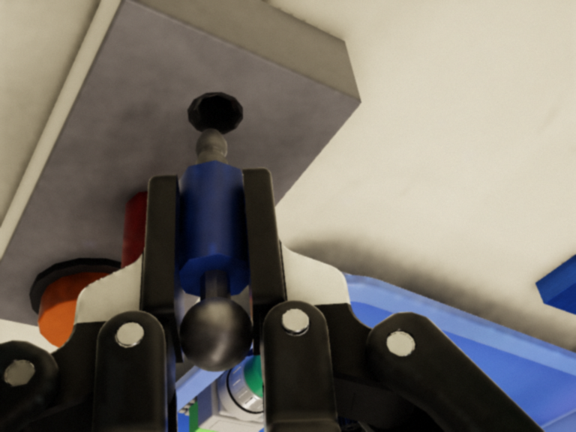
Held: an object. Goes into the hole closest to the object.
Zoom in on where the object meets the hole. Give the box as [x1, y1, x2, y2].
[80, 50, 280, 250]
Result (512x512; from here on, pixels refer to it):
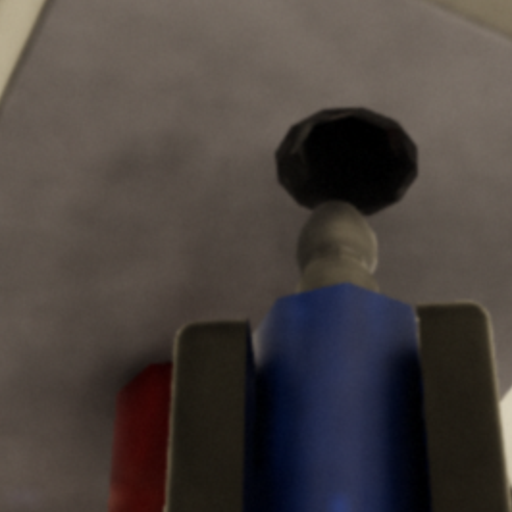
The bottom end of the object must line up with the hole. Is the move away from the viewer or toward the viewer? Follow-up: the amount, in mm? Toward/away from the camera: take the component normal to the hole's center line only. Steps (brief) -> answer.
Leading end at (335, 217), hole at (347, 164)
Gap along the axis ≈ 11.2 mm
Pushed straight in, it lands at (332, 146)
Its miss has a component of 17.8 px toward the viewer
Scale that way ≈ 7.32 px/mm
Offset = 17.8 / 7.32 = 2.4 mm
So: away, 2.4 mm
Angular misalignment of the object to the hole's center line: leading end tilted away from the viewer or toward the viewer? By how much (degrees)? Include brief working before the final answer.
Leading end at (335, 217)
30 mm back along its center line: (341, 441)
If it were straight, that would be at (344, 439)
The difference has a component of 1.4 px away from the viewer
At about 7.27 px/mm, that's 1.4 / 7.27 = 0.2 mm
Its rear end leans asin(0.2 / 30) = 0° that way
So: 0°
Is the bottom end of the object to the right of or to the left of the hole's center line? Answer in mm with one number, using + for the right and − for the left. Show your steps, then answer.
Leading end at (335, 217), hole at (347, 164)
Gap along the axis ≈ 11.2 mm
Pushed straight in, it lands at (332, 146)
Its miss has a component of 13.9 px to the left
Scale that way ≈ 9.45 px/mm
Offset = 13.9 / 9.45 = 1.5 mm
So: -1.5
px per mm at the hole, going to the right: 9.4
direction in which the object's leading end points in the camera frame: [-0.09, -0.75, 0.65]
